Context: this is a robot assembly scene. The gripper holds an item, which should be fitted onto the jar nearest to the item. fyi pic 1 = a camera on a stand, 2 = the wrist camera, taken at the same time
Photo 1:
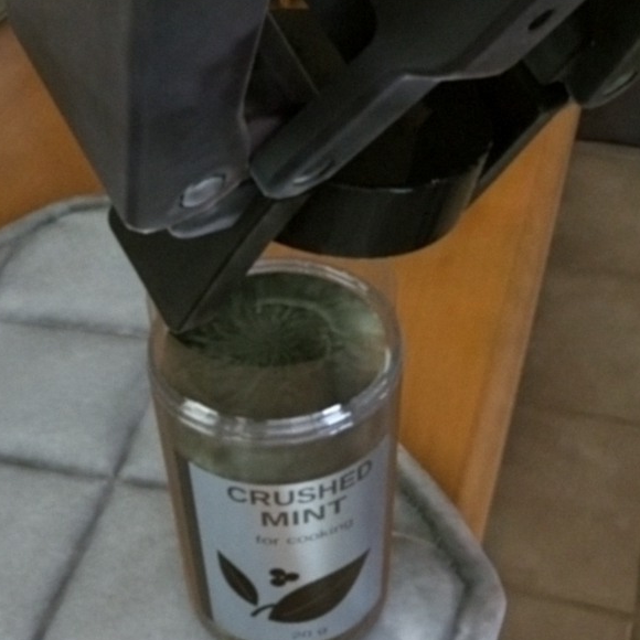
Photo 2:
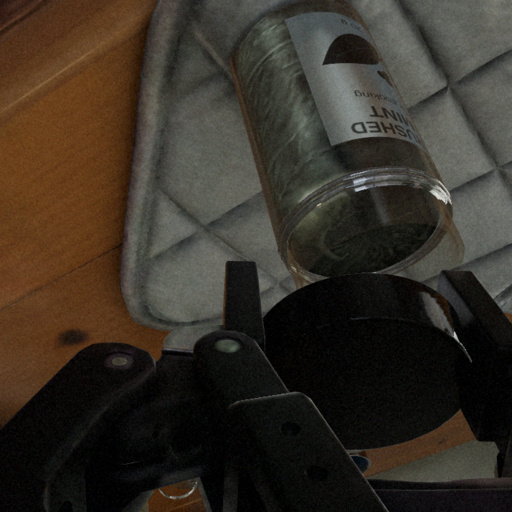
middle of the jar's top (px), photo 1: (270, 284)
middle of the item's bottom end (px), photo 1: (322, 161)
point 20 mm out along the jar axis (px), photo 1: (263, 177)
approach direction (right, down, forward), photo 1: [0.07, 0.65, 0.75]
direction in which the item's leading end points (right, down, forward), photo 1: [-0.17, 0.62, 0.77]
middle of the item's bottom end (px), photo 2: (355, 345)
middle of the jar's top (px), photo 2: (380, 274)
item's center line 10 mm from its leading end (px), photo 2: (362, 382)
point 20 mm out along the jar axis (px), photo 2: (408, 348)
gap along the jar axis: 17.5 mm
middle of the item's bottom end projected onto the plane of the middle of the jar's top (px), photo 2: (334, 280)
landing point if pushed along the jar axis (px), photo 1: (323, 253)
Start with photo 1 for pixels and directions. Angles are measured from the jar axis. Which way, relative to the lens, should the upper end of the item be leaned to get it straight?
Away from the lens
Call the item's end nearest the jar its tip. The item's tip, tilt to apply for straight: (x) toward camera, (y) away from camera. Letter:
x
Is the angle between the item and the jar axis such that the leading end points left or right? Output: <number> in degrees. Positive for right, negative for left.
-14
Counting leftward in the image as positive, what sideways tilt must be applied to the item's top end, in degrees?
14°
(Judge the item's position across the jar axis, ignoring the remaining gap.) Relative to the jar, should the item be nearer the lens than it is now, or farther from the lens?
Nearer
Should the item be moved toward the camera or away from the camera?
toward the camera
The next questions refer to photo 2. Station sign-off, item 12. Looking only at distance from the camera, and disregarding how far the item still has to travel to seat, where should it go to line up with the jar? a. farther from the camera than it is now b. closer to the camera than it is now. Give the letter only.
a
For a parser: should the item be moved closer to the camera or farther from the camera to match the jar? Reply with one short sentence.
It should be moved farther from the camera.
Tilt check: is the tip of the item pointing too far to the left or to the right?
right
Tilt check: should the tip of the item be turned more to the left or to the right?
left
